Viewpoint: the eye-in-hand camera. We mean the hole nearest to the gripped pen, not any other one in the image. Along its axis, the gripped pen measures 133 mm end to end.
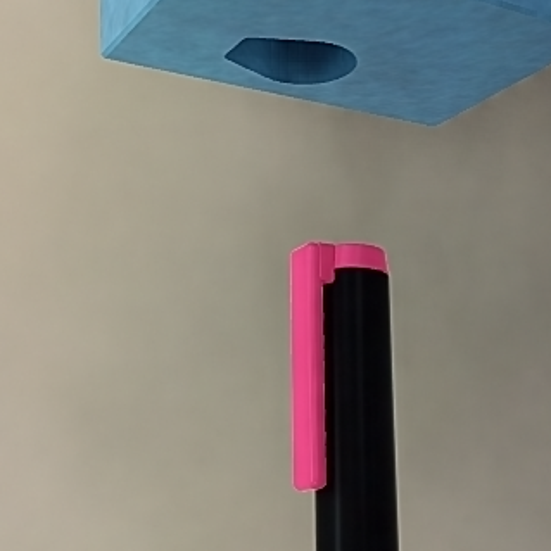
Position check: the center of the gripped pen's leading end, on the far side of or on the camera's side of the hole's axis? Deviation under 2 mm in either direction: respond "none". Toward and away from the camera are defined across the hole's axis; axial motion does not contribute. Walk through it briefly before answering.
Leading end at (340, 251), hole at (293, 60)
Gap along the axis ≈ 28.1 mm
Pushed straight in, it lands at (335, 62)
Its miss has a component of 1.3 px away from the camera
Scale that way ≈ 2.83 px/mm
Offset = 1.3 / 2.83 = 0.5 mm
So: none

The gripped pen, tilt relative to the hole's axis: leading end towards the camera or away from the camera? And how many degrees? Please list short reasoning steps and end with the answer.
If it were straight, the gripped pen would be seen about 76° from end-on
It's seen about 75° from end-on
Its rear end leans 76 - 75 = 1° towards the camera, so its leading end points away from the camera
So: Away, 1°

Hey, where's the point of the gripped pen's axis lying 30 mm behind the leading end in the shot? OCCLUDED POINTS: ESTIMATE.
(345, 464)

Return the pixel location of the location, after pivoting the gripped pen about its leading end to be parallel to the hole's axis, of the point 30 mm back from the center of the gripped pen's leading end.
(346, 464)

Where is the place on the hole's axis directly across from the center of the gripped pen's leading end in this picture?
(297, 251)
